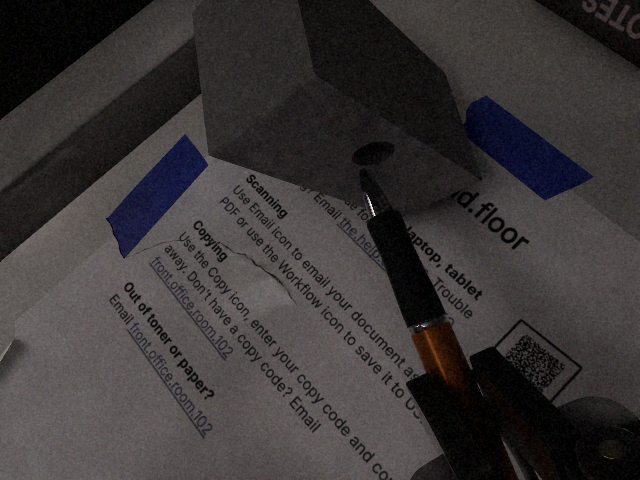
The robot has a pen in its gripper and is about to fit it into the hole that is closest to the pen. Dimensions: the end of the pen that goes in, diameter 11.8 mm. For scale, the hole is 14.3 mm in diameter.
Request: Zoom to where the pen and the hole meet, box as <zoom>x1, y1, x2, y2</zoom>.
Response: <zoom>270, 110, 460, 300</zoom>
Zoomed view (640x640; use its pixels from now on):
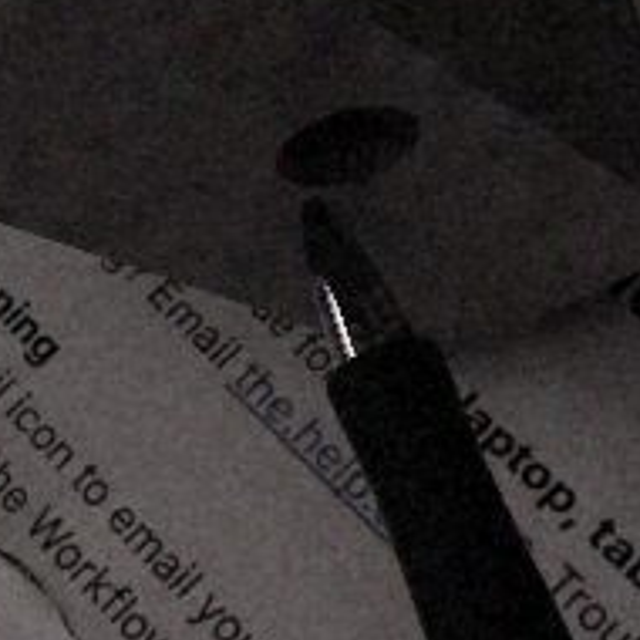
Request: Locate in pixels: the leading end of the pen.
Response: [311, 202]
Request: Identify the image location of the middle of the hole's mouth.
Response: [348, 148]
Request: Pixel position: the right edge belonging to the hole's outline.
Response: [421, 128]
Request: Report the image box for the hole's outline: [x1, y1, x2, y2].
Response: [275, 106, 420, 187]
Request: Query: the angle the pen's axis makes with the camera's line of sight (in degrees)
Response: 66
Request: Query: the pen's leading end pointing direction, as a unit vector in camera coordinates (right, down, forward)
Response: [-0.33, -0.89, 0.31]
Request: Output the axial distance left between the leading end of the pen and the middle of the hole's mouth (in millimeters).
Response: 2
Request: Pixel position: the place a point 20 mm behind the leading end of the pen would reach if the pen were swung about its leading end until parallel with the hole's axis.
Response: [357, 386]
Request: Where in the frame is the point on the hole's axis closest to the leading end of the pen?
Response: [353, 168]
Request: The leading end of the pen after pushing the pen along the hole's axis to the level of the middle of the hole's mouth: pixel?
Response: [306, 183]
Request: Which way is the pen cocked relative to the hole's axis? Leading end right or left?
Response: left
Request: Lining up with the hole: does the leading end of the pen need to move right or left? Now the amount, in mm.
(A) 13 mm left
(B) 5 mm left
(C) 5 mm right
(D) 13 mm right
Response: C
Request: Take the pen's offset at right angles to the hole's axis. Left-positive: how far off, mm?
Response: 5 mm
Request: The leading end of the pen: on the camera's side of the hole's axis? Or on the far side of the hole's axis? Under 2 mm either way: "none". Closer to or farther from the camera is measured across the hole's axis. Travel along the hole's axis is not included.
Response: far side
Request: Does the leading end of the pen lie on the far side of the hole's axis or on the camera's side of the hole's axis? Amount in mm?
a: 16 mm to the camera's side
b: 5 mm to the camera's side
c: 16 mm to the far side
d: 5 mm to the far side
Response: d
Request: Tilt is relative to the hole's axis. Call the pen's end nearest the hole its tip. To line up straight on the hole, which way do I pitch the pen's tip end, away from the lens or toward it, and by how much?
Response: Away from the lens, 3°
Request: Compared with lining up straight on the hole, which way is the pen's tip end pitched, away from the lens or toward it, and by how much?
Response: Toward the lens, 3°
